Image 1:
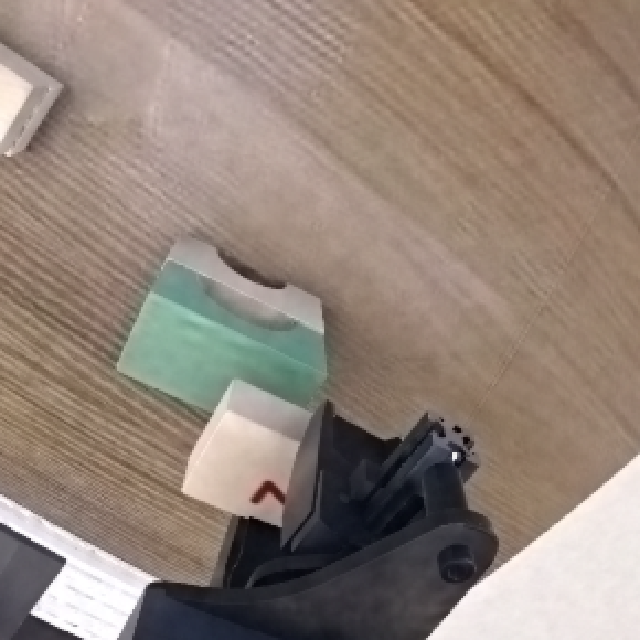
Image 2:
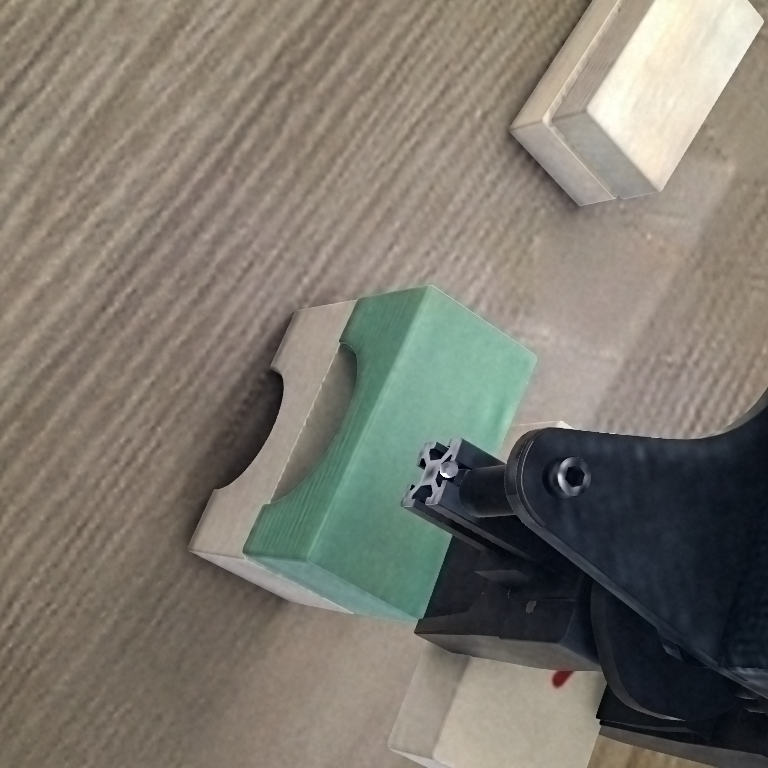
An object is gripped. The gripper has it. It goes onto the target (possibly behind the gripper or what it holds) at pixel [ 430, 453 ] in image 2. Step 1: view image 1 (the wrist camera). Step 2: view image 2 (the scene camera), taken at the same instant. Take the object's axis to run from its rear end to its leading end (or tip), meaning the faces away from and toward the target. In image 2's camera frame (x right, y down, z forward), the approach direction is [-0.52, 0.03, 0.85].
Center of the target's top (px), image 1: [219, 373]
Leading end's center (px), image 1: [313, 462]
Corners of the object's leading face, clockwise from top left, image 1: [235, 374], [435, 467], [376, 532], [189, 455]
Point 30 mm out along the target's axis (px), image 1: [210, 430]
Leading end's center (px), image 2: [512, 614]
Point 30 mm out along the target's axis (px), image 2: [520, 455]
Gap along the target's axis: 35.7 mm
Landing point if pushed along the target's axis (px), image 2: [404, 595]
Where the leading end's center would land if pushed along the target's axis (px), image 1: [307, 391]
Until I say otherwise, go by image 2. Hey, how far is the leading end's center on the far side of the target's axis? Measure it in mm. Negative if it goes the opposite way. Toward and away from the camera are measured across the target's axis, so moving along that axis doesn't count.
-2.9
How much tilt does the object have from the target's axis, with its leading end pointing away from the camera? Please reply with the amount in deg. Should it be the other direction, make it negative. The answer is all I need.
1
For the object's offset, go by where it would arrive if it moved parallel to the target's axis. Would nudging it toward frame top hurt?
No
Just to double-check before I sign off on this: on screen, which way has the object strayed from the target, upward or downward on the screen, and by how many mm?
Downward, 28.2 mm
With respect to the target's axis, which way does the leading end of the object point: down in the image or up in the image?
Down
